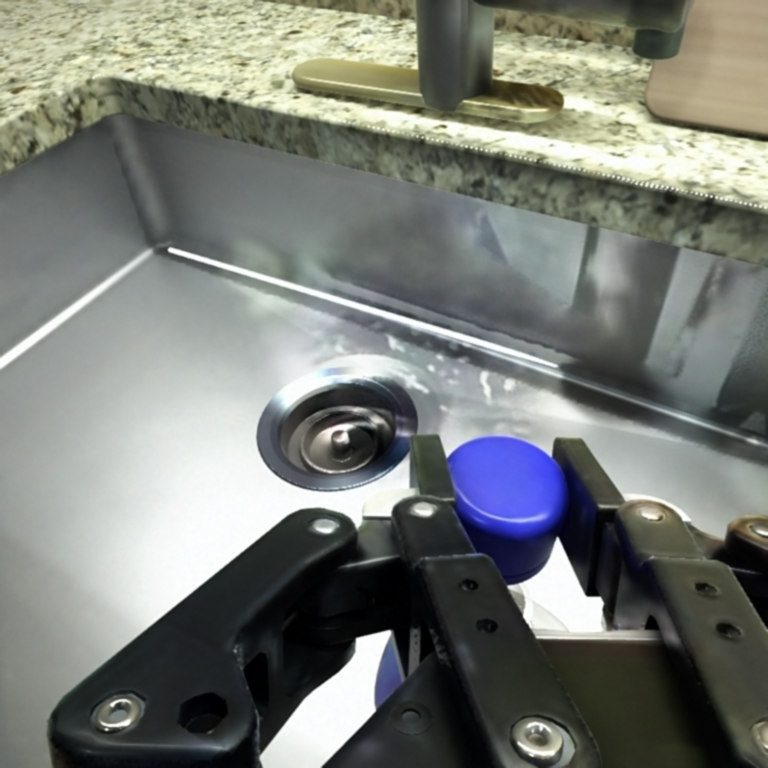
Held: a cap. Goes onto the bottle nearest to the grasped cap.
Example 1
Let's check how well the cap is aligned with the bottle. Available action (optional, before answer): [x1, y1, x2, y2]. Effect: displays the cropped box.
[360, 370, 660, 670]
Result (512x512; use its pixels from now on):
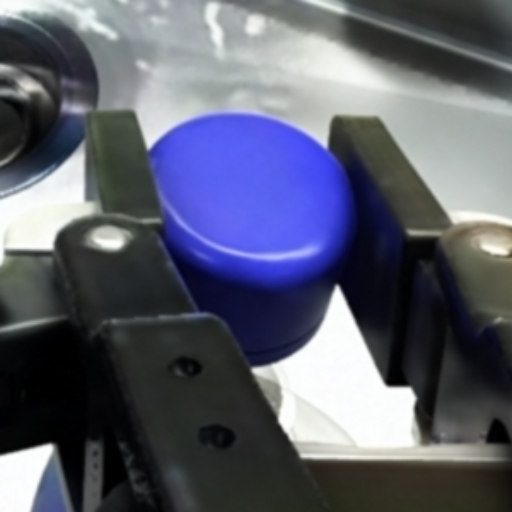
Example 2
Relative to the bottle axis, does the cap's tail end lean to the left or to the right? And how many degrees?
5 degrees right
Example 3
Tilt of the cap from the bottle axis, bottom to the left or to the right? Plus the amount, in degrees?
5 degrees left
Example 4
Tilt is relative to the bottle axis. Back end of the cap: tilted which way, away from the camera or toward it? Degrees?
Away from the camera, 4°
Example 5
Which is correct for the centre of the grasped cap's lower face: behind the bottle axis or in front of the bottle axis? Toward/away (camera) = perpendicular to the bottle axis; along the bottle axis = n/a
behind
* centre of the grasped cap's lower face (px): (226, 278)
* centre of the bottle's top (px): (216, 394)
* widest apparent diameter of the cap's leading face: 207 px
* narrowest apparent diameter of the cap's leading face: 166 px
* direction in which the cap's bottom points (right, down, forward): [-0.03, 0.73, 0.68]
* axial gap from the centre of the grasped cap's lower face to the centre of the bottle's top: 31.7 mm
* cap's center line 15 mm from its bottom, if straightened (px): (231, 221)
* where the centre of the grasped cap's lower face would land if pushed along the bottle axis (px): (218, 379)
